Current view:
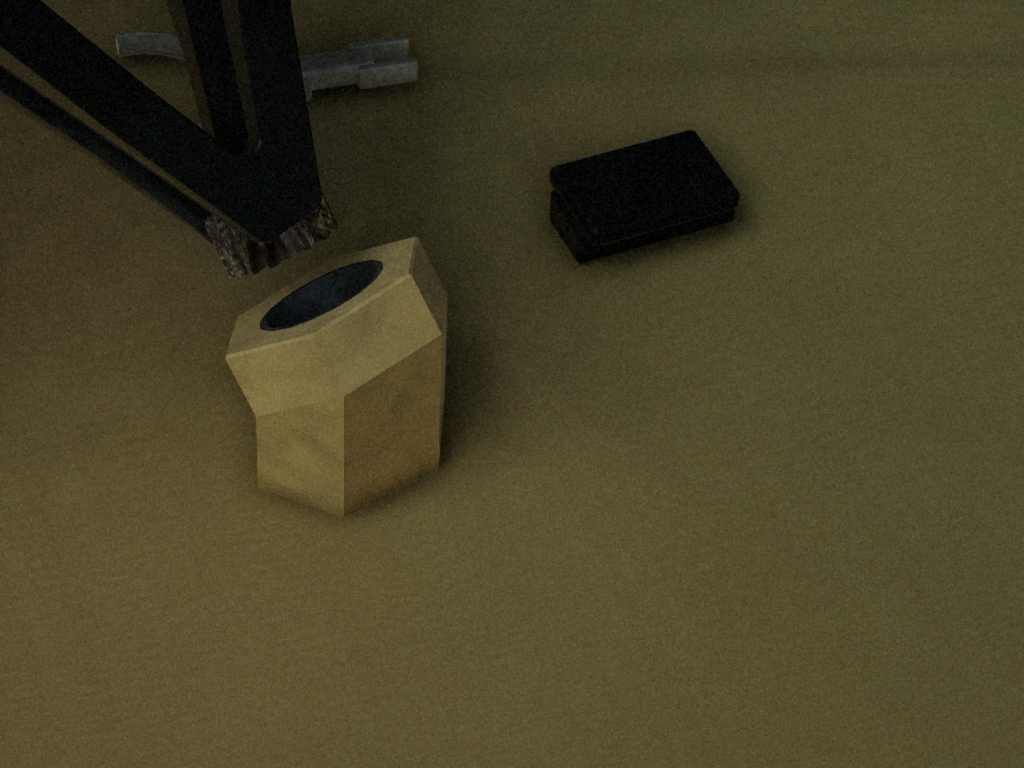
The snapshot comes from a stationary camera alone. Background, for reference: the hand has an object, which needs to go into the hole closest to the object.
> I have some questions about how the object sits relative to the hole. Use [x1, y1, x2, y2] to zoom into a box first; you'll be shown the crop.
[150, 150, 440, 440]
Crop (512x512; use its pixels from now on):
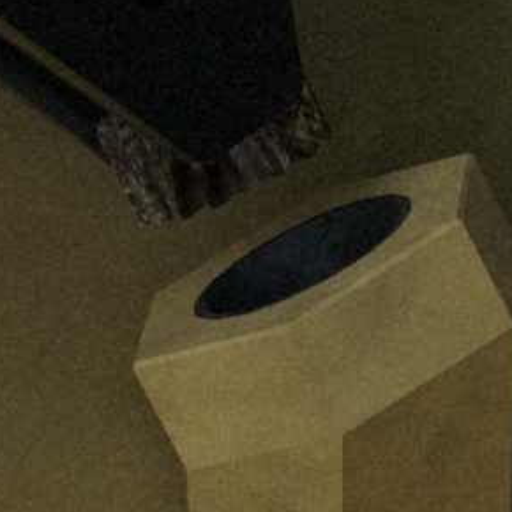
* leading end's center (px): (236, 179)
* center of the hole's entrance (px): (302, 256)
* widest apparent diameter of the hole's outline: 219 px
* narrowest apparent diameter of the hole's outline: 56 px
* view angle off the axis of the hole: 75.2°
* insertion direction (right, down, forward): [0.43, 0.85, 0.30]
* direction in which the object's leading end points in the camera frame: [0.42, 0.88, 0.22]
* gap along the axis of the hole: 8.6 mm
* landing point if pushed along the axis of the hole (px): (275, 255)

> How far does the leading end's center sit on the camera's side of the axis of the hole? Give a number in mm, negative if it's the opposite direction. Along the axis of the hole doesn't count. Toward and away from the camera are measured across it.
-5.2

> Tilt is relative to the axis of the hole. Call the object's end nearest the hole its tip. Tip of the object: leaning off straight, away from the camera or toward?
Toward

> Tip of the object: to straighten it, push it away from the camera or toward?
Away

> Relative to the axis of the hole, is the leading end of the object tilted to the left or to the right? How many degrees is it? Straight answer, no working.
left, 2.0°
